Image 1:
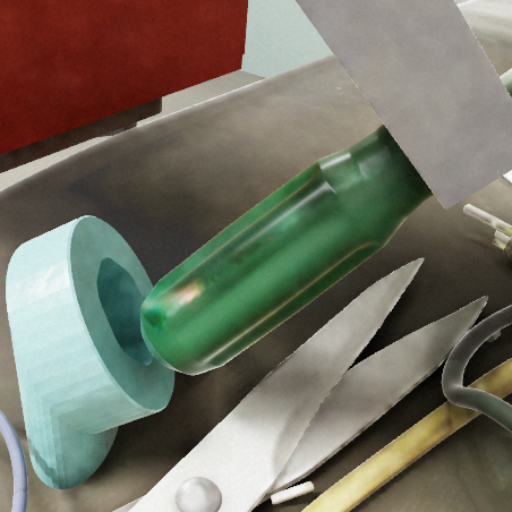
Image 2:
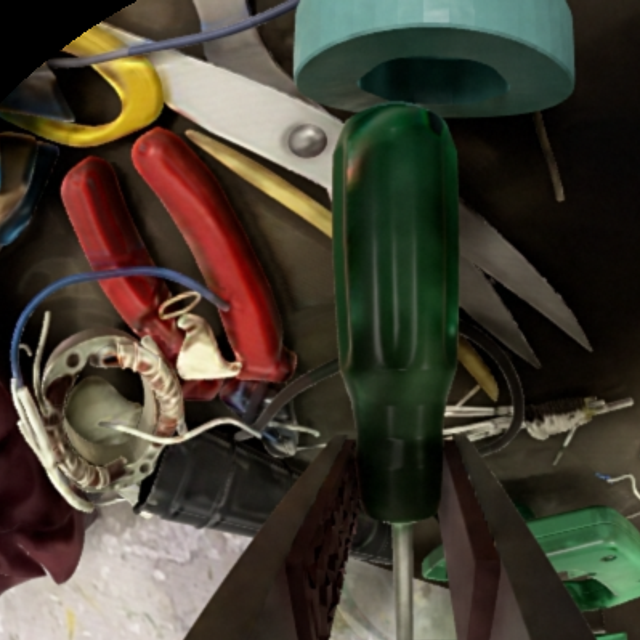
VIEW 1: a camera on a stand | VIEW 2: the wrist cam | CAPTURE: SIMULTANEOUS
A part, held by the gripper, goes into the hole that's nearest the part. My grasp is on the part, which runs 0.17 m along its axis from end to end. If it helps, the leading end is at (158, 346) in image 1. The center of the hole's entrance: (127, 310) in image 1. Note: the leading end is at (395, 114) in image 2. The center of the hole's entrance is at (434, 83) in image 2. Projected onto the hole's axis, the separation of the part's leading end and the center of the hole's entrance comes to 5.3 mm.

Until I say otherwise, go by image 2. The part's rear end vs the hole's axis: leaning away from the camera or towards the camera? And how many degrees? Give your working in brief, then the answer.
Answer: If it were straight, the part would be seen about 72° from end-on
It's seen about 55° from end-on
Its rear end leans 72 - 55 = 17° towards the camera, so its leading end points away from the camera
Answer: towards, 17 degrees
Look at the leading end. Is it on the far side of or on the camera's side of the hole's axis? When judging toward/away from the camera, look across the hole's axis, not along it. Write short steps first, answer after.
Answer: Image 2: leading end at (395, 114), hole at (434, 83)
Image 1: leading end at (158, 346), hole at (127, 310)
Let g be the gap along the axis, d the offset away from image 2's camera, and s the offset to the right in image 2
s ≈ -8.4 mm
In image 2 it looks 8.2 mm out along the axis: 0.92 g + 0.38 d + 0.02 s = 8.2
In image 1 it looks 12.1 mm across the axis (down is positive): 0.84 d - 0.54 s = 12.1
Solving: g = 5.4 mm, d = 9.0 mm
Answer: far side
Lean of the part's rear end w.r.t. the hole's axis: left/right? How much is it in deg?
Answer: right, 1 degree
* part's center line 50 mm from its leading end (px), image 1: (305, 236)
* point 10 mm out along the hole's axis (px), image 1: (159, 297)
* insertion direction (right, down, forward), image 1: [-0.89, 0.37, 0.28]
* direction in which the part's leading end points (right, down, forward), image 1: [-0.72, 0.58, 0.39]
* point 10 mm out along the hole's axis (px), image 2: (433, 121)
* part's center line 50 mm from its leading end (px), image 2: (397, 307)
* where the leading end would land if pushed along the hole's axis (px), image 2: (395, 96)
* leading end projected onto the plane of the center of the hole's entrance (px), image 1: (141, 353)
